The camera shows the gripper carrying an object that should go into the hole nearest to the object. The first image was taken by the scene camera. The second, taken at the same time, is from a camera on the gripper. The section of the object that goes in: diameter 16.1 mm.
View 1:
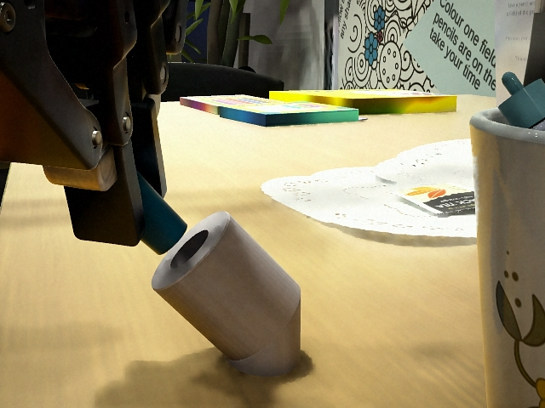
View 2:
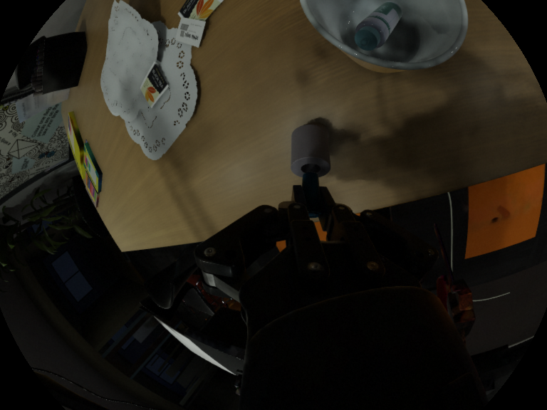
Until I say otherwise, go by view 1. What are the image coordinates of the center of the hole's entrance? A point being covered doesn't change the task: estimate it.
[189, 248]
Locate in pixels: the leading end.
[173, 239]
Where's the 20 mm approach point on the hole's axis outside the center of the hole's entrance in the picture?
[146, 207]
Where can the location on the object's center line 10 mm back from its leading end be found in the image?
[151, 219]
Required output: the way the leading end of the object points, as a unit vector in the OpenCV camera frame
[0.67, 0.68, 0.30]
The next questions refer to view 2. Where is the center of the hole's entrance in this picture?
[310, 168]
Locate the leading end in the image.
[310, 175]
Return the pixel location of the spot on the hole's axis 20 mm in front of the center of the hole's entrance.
[311, 189]
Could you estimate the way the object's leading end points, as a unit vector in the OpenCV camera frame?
[0.07, -0.94, 0.34]
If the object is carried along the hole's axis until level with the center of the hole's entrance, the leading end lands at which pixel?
[310, 170]
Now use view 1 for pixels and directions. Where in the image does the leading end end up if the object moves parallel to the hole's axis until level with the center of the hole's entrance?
[185, 251]
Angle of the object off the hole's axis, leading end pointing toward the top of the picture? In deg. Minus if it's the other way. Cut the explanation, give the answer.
0.8
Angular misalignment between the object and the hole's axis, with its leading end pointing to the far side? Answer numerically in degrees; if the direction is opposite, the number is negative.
-1.0
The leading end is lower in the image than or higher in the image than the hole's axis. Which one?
lower
